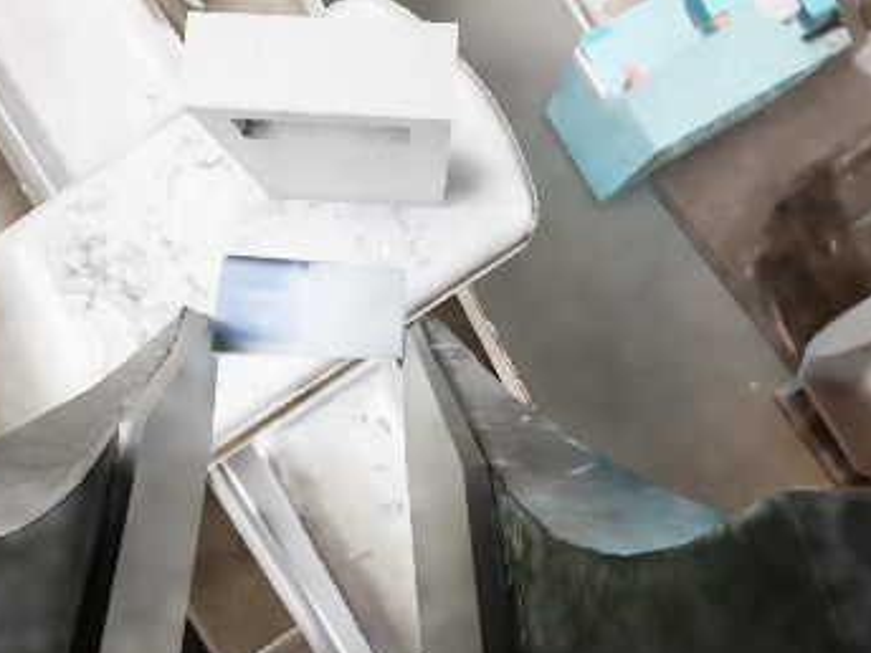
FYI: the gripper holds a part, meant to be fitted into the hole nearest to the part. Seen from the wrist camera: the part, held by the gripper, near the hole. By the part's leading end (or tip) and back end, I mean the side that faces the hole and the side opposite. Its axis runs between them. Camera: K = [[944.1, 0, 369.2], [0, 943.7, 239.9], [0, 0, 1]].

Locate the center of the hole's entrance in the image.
(323, 133)

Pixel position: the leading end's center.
(313, 262)

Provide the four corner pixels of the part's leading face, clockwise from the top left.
(218, 252), (408, 267), (399, 271), (226, 258)

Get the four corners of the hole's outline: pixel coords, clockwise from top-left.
(228, 118), (410, 127), (411, 147), (245, 138)

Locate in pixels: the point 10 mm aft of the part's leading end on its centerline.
(308, 325)

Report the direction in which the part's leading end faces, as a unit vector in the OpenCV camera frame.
[0.07, -0.99, 0.09]

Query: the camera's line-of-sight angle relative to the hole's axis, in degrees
77°

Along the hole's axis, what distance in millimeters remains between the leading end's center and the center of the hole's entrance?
23.6 mm

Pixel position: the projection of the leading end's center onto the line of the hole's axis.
(313, 268)

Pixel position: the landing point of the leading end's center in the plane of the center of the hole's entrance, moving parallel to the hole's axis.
(324, 117)

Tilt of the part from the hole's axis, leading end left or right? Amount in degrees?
0°

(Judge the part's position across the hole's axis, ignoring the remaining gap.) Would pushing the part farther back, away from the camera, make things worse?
No

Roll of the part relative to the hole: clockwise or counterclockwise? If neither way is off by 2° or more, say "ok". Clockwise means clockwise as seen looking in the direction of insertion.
Clockwise

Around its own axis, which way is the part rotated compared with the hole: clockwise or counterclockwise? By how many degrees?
Clockwise, 7°

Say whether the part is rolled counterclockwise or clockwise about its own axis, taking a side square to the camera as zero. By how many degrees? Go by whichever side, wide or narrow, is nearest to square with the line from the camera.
0°

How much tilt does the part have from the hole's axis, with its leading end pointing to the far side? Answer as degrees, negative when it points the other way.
-2

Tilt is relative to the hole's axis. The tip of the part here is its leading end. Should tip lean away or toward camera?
away

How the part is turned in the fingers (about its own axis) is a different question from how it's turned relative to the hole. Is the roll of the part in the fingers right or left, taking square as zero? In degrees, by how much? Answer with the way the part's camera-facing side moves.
Right, 1°
